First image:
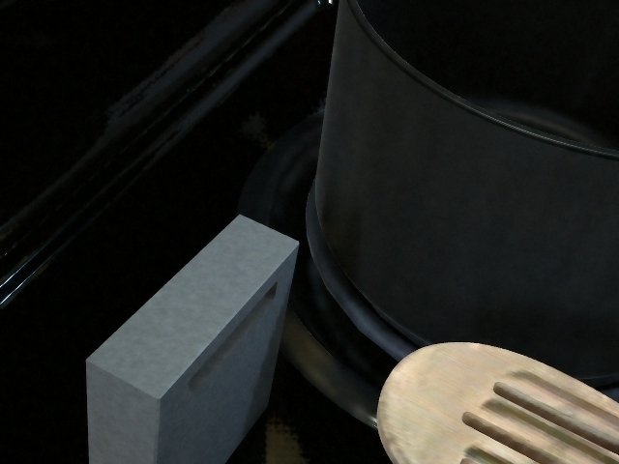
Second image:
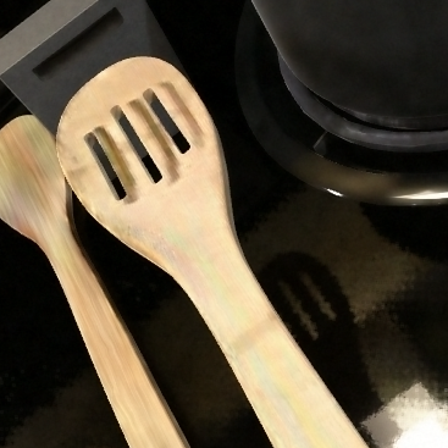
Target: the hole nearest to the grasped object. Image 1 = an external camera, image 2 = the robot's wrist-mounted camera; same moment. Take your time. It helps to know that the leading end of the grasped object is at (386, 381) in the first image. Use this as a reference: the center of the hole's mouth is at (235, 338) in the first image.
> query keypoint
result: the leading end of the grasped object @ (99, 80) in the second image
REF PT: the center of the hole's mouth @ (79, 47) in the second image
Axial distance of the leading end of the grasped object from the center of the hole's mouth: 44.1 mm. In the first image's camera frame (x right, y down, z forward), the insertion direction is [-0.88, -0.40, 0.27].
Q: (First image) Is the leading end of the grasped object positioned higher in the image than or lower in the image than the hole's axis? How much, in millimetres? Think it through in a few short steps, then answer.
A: Leading end at (386, 381), hole at (235, 338)
Gap along the axis ≈ 44.1 mm
Pushed straight in, it lands at (240, 308)
Its miss has a component of 29.1 px toward the top of the picture
Scale that way ≈ 3.66 px/mm
Offset = 29.1 / 3.66 = 8.0 mm
Final answer: Higher, 8.0 mm
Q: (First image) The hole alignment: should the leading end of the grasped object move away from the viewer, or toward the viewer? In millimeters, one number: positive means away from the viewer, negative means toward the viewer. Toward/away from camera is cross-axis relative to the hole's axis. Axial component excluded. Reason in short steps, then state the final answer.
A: The first image: leading end at (386, 381), hole at (235, 338)
The second image: leading end at (99, 80), hole at (79, 47)
Let g be the gap along the axis, d the offset away from the first image's camera, and s the offset downward in the first image
s ≈ -8.0 mm
In the first image it looks 39.7 mm out along the axis: 0.96 g + 0.29 d + 0.01 s = 39.7
In the second image it looks -0.2 mm across the axis (right is positive): 0.72 d - 0.7 s = -0.2
Solving: g = 43.9 mm, d = -8.1 mm
Final answer: 8.1
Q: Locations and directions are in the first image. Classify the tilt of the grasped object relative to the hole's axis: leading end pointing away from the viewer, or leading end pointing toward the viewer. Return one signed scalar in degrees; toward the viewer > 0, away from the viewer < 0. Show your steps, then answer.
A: If it were straight, the grasped object would be seen about 84° from end-on
It's seen about 83° from end-on
Its rear end leans 84 - 83 = 1° toward the viewer, so its leading end points away from the viewer
Final answer: -1
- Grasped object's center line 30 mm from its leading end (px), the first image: (496, 435)
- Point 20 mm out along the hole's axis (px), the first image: (297, 370)
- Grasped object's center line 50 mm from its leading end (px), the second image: (143, 154)
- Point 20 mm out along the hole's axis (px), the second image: (94, 71)
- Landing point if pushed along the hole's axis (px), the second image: (65, 24)
